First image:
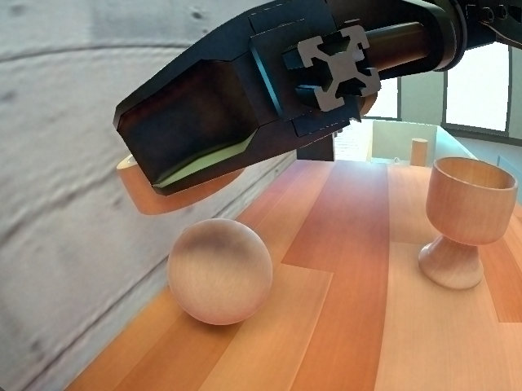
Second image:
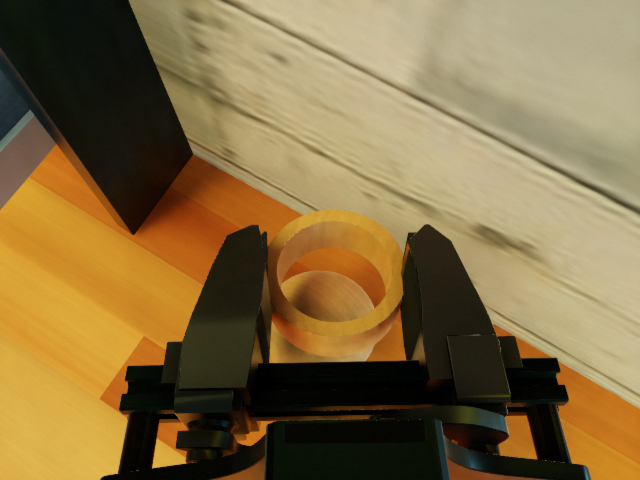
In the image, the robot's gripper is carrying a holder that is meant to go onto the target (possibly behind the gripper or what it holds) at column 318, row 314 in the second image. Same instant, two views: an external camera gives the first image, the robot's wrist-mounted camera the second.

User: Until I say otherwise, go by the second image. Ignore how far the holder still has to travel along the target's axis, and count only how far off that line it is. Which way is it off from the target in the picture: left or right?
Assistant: Right
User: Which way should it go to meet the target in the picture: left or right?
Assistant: Left
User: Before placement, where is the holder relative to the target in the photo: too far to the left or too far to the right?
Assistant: It's too far to the right.
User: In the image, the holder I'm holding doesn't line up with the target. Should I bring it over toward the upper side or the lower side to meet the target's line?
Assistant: lower
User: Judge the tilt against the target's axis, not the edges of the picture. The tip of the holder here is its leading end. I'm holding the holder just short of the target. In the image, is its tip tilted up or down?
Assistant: Down
